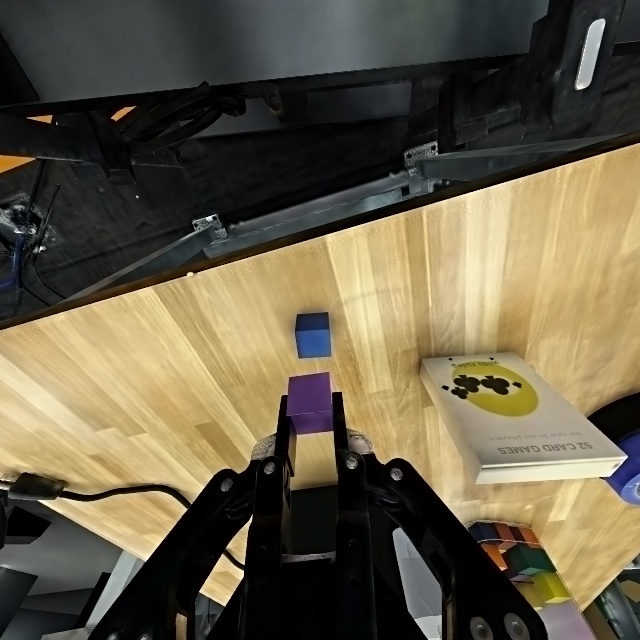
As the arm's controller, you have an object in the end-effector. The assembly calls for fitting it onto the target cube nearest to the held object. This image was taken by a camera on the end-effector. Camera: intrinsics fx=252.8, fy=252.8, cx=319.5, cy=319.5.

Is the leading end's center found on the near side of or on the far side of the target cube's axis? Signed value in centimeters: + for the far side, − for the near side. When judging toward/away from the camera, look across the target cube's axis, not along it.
0.9

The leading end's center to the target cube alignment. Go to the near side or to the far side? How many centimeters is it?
0.9 cm to the near side

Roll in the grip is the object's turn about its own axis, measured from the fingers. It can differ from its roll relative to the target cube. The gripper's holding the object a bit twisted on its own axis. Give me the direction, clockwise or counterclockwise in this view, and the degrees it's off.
Counterclockwise, 6°

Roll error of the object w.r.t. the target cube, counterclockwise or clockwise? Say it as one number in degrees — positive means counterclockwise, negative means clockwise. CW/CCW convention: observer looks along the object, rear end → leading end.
7

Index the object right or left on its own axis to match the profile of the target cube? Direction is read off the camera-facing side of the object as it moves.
Right

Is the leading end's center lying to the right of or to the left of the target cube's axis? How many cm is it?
0.0 cm

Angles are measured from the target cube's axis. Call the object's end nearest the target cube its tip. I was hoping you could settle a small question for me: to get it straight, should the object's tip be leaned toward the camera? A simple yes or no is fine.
No

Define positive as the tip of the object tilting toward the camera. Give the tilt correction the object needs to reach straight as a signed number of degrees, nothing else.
-12

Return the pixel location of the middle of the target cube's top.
x=313, y=344

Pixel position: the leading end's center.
x=313, y=385

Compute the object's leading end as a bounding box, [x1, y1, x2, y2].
[288, 371, 335, 397]

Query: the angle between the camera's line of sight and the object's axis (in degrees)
57

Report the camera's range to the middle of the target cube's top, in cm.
18.8 cm

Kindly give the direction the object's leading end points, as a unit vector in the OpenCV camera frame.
[-0.03, -0.68, 0.73]

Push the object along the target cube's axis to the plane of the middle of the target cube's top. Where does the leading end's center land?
x=313, y=353
